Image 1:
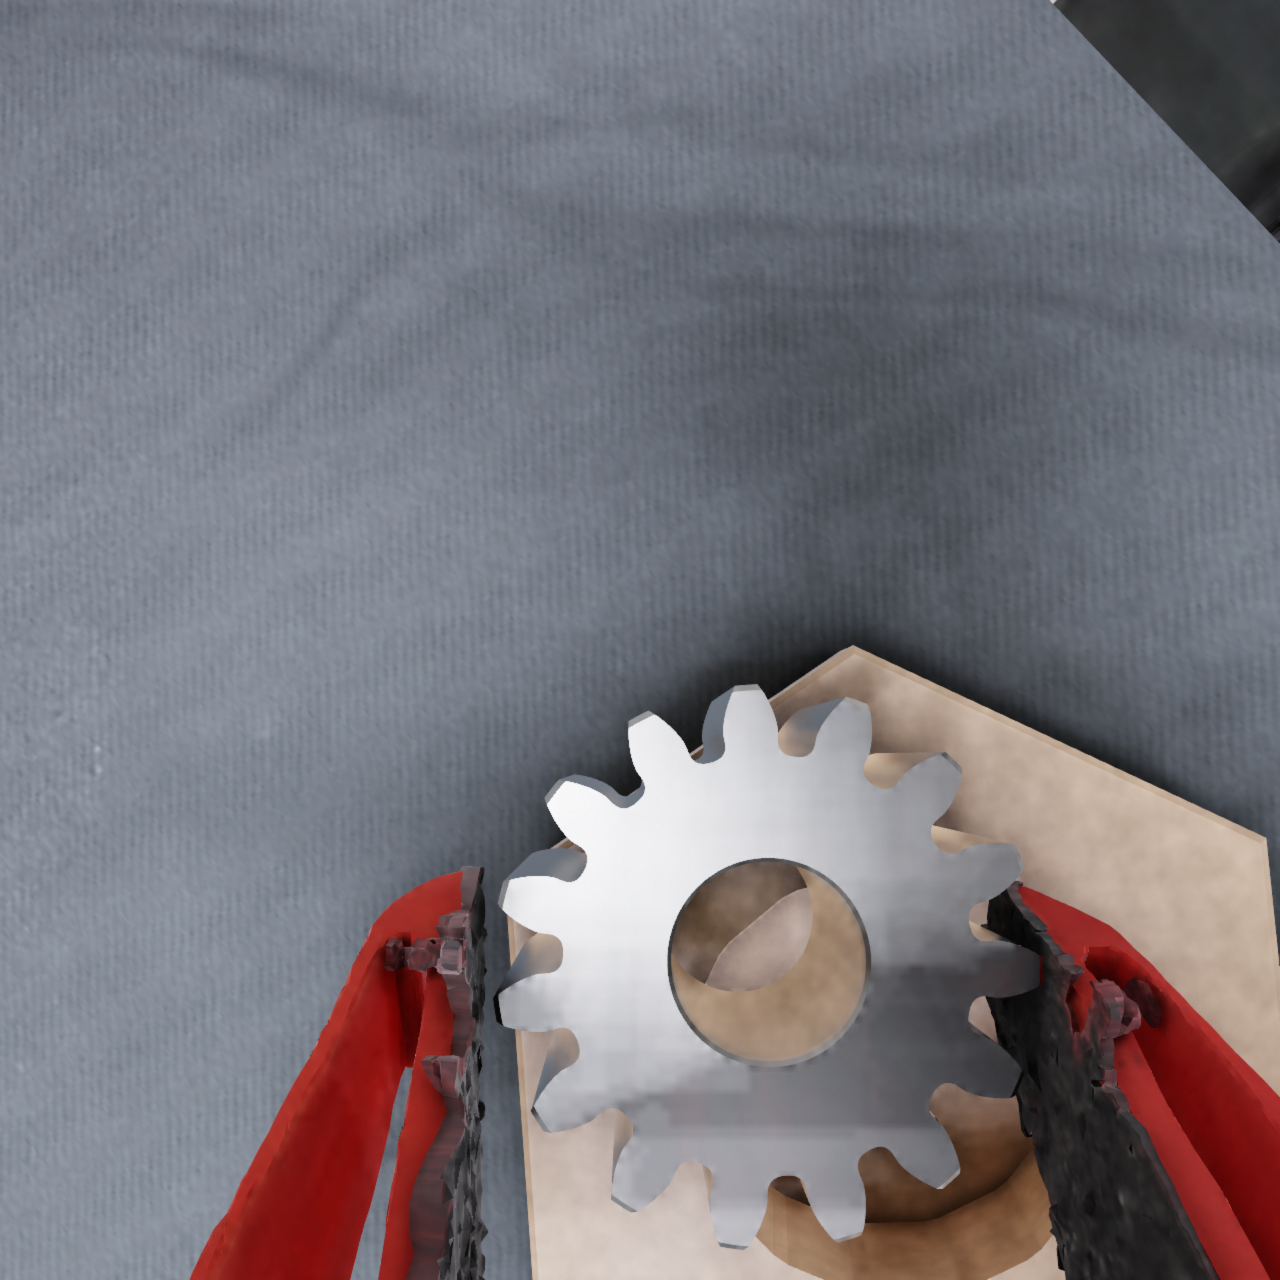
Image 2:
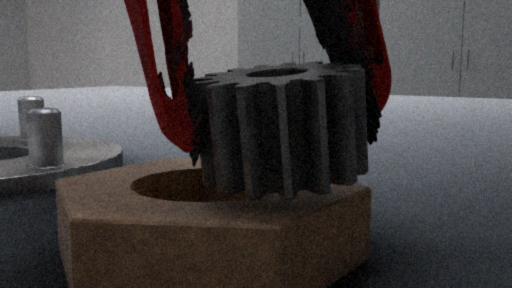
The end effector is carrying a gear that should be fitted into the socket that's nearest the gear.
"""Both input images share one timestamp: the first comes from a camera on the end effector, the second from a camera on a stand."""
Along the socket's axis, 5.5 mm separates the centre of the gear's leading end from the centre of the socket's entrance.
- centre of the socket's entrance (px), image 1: (891, 1083)
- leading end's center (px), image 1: (736, 913)
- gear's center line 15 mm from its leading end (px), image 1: (753, 938)
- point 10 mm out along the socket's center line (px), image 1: (904, 1121)
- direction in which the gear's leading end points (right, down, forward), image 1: [-0.01, 0.11, 0.99]
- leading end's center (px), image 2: (284, 171)
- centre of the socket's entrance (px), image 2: (208, 182)
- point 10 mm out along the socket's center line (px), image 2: (208, 147)
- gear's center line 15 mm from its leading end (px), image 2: (280, 114)
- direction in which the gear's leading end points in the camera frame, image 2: [0.09, 0.97, 0.25]
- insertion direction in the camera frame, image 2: [0.00, 0.99, 0.15]
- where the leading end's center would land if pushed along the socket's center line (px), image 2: (284, 192)
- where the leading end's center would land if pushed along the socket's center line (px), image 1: (737, 902)
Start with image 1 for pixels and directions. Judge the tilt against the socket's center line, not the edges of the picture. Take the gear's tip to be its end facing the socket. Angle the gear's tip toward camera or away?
toward
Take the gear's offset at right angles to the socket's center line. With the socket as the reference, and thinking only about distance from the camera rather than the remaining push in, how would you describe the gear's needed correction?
Further from the camera
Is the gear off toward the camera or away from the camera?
toward the camera
